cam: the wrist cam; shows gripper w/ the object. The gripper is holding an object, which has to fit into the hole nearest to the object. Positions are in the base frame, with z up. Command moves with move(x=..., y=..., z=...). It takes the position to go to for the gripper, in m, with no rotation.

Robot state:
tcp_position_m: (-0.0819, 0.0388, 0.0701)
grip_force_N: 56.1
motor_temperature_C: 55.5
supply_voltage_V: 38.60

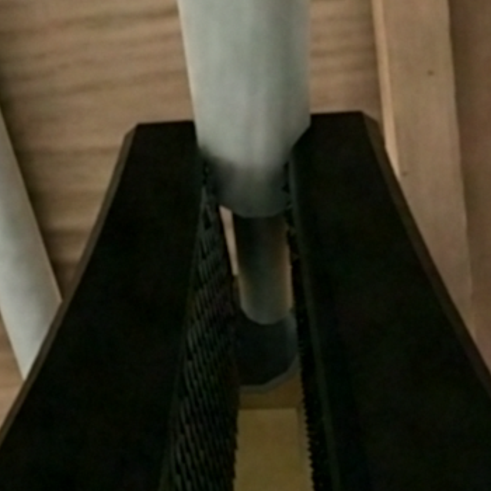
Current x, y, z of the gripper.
(-0.0819, 0.0388, 0.0701)
